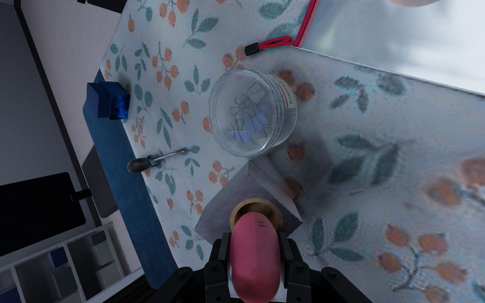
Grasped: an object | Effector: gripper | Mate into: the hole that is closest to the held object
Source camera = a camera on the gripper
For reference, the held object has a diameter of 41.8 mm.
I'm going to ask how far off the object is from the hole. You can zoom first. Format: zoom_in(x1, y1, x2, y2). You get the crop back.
zoom_in(190, 143, 350, 303)
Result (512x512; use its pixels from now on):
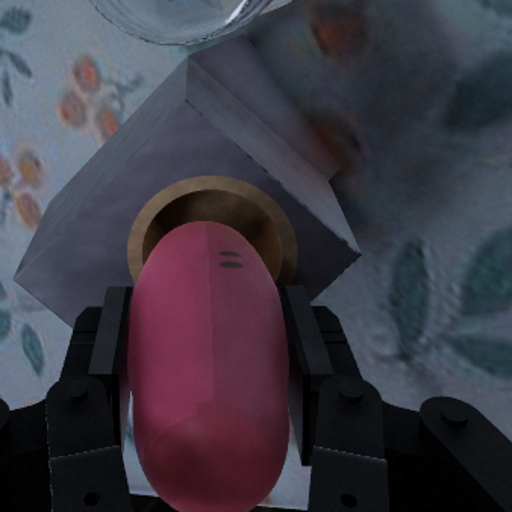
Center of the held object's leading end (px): (203, 271)
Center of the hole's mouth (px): (211, 255)
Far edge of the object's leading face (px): (205, 321)
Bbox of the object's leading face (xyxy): [148, 219, 259, 321]
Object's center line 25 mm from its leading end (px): (206, 324)
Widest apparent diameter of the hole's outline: 141 px
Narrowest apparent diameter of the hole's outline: 128 px
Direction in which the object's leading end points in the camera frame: [0.03, -0.20, 0.98]
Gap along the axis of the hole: 1.7 mm
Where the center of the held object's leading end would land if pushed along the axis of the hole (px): (203, 268)
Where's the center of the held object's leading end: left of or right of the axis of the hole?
Left
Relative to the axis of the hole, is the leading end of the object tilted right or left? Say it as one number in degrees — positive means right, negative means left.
-1
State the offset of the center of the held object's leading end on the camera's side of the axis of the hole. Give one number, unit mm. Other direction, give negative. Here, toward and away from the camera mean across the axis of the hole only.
-4.3
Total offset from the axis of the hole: 5.0 mm
